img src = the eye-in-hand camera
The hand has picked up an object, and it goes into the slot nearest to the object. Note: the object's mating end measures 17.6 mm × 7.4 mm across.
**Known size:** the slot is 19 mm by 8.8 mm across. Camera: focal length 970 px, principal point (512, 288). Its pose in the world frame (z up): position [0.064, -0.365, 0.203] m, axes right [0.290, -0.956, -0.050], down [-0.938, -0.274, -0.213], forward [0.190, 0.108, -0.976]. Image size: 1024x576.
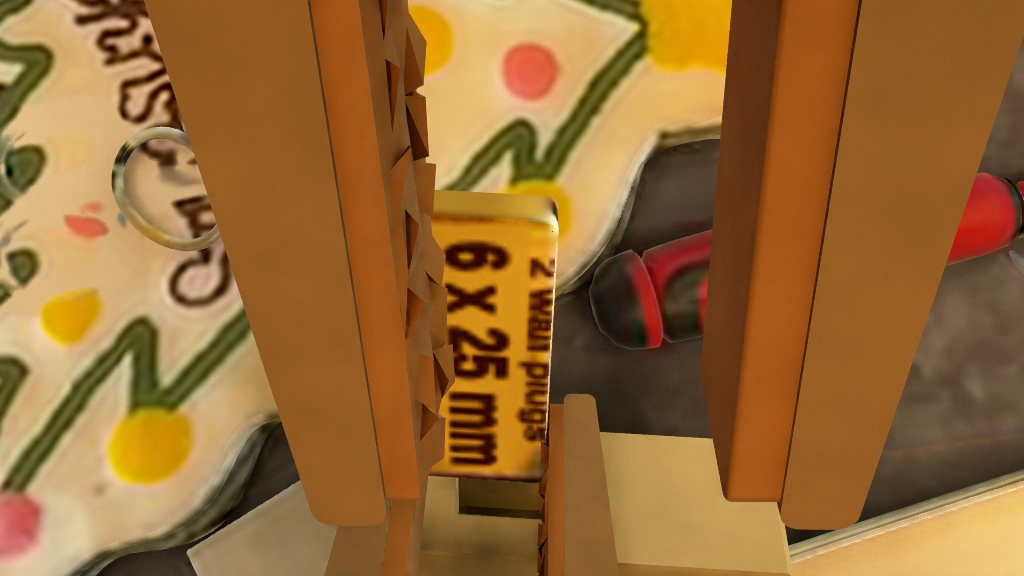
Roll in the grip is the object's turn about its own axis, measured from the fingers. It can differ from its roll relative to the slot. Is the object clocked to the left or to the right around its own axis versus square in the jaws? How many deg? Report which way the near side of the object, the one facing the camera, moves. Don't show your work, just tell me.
1 degree left

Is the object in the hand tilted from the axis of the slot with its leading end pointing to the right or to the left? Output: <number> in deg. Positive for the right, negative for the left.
-1

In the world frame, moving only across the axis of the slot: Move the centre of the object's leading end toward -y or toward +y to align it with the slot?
-y

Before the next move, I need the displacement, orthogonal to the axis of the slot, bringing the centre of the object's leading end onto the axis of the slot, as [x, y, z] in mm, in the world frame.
[2.9, -4.4, -1.3]

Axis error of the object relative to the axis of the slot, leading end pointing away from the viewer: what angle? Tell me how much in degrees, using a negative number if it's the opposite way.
-13

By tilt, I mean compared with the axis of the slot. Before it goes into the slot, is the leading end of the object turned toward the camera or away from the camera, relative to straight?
toward

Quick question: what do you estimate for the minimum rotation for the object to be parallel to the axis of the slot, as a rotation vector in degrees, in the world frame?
[3, -12, 0]

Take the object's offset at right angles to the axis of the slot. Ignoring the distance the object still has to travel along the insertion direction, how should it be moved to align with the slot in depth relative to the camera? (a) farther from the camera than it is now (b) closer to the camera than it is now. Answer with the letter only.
a

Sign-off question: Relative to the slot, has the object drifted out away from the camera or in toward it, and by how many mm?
In toward the camera, 2 mm

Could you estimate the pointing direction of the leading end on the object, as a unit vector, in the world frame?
[-0.71, -0.14, -0.69]

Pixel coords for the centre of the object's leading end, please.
(483, 464)

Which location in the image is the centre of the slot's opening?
(517, 493)

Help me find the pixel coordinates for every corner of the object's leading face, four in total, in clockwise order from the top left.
(425, 444), (544, 451), (543, 486), (419, 478)

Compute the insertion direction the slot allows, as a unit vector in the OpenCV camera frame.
[-0.02, 0.72, 0.69]

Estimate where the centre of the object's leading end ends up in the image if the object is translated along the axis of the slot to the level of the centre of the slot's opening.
(483, 502)

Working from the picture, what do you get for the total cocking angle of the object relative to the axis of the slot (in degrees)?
13
